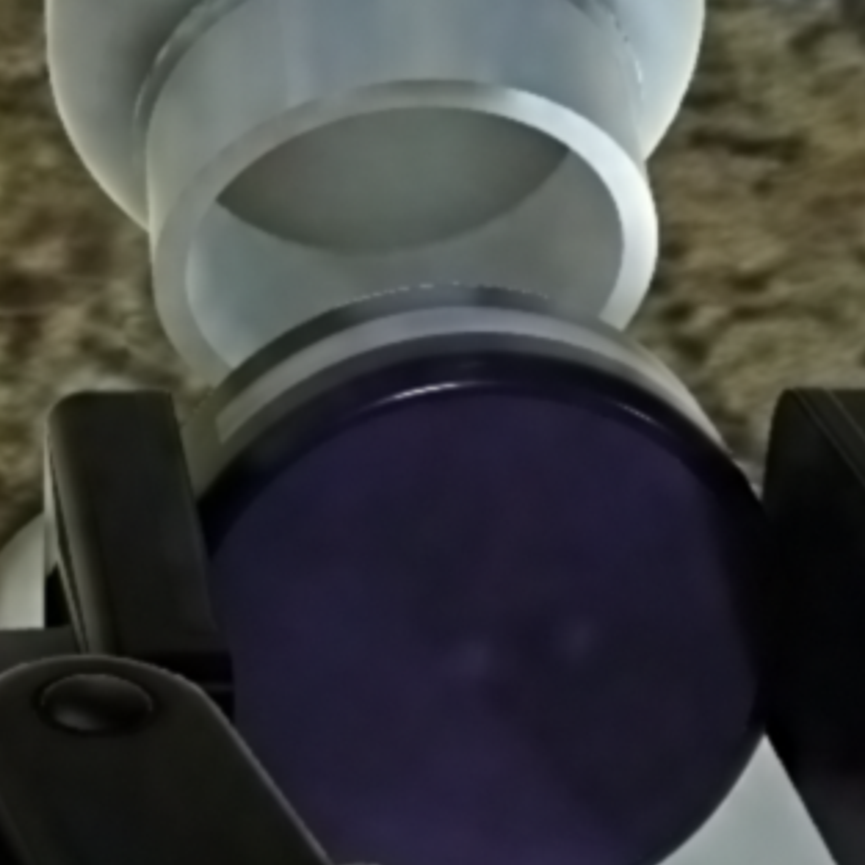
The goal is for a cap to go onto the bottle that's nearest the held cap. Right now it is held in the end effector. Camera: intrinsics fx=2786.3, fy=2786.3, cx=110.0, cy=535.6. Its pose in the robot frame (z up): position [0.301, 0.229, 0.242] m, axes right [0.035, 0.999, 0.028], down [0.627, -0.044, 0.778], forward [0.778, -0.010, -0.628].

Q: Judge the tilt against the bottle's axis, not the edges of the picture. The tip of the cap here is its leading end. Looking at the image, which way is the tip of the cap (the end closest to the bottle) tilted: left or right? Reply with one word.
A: left

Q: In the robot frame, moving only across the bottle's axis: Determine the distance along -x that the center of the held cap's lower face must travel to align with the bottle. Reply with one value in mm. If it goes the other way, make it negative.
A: 2

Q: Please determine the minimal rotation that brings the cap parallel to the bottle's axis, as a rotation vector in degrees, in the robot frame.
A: [2, 27, 0]

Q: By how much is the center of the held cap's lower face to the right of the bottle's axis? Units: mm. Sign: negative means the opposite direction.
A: 0

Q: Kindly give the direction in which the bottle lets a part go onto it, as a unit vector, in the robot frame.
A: [0.00, 0.00, -1.00]

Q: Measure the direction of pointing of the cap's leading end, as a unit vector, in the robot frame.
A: [0.46, -0.03, -0.89]

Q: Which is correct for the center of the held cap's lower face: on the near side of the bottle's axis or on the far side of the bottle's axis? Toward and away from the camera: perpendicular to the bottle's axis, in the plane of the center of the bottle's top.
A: Far side

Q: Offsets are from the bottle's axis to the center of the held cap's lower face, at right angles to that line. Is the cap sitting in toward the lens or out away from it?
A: out

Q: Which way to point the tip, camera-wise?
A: Toward the camera.

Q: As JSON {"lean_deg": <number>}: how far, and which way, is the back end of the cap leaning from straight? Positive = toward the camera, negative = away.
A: {"lean_deg": 27}

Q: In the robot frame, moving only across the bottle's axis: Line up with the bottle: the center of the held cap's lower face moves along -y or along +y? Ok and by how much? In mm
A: 0 mm
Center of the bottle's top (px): (404, 269)
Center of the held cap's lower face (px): (436, 568)
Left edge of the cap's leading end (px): (138, 619)
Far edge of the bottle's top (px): (425, 433)
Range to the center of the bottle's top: 20.0 cm
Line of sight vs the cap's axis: 26 degrees
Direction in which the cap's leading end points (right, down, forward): [-0.04, -0.40, 0.92]
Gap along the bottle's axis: 26 mm
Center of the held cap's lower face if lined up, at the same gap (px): (440, 549)
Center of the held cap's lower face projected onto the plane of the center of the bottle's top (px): (400, 289)
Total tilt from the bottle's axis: 27 degrees
